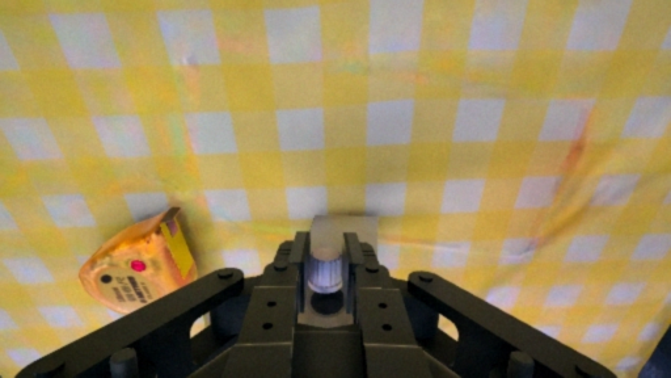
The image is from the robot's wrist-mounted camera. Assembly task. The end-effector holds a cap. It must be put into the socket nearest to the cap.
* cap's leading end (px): (325,283)
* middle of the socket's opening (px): (327,299)
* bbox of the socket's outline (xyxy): [310, 286, 345, 314]
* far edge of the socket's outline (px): (326,286)
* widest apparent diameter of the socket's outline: 35 px
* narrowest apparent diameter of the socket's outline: 28 px
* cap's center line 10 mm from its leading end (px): (325,265)
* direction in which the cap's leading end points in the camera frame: [-0.03, 0.96, 0.28]
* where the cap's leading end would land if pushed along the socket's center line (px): (326,295)
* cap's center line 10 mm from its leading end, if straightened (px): (324,268)
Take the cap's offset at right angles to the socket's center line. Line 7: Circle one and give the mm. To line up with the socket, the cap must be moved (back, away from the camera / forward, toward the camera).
Forward, toward the camera, 2.7 mm
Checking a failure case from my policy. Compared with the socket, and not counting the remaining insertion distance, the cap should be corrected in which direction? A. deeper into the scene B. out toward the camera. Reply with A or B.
B
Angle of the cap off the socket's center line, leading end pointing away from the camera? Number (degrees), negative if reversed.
-12.8
